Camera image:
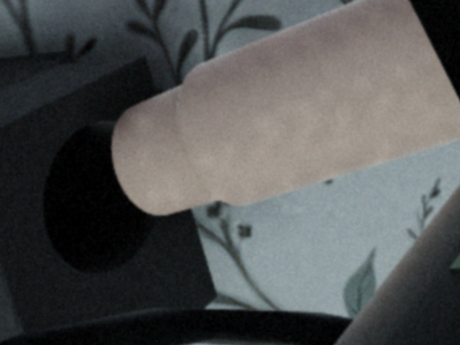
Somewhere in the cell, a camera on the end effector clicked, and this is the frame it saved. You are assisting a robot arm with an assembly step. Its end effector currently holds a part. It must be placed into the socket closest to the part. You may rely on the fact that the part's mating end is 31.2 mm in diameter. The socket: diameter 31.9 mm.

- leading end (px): (149, 160)
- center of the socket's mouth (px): (105, 195)
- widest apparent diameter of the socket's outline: 153 px
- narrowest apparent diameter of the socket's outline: 114 px
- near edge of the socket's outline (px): (43, 198)
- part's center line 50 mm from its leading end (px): (342, 91)
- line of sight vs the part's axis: 52 degrees
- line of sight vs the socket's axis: 42 degrees
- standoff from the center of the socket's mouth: 6 mm
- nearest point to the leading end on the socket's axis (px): (125, 195)
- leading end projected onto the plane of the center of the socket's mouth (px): (128, 161)

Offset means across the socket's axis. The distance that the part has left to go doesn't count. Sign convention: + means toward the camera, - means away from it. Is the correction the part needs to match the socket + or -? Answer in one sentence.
The correction is +.

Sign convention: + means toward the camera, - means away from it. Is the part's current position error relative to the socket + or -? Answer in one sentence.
The error is -.

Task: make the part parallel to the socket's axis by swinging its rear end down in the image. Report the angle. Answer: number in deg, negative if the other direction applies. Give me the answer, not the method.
14

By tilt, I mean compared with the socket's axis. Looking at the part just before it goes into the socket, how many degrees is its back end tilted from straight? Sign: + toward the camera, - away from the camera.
-5°
